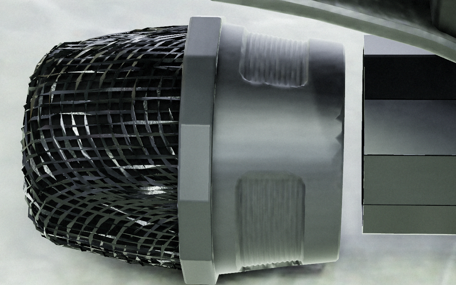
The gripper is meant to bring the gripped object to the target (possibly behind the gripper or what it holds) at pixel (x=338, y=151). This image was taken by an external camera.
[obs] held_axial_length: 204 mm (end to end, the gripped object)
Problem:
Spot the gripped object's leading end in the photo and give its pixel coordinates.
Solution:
(361,135)
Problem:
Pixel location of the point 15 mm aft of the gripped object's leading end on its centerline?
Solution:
(441,135)
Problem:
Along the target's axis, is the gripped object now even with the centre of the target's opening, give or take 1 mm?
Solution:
No
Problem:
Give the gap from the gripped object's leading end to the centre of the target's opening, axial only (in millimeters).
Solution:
4 mm
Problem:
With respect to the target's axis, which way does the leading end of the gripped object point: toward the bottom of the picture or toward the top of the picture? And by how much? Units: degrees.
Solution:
Down, 2°
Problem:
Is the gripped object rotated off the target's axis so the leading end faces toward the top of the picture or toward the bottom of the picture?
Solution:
Down
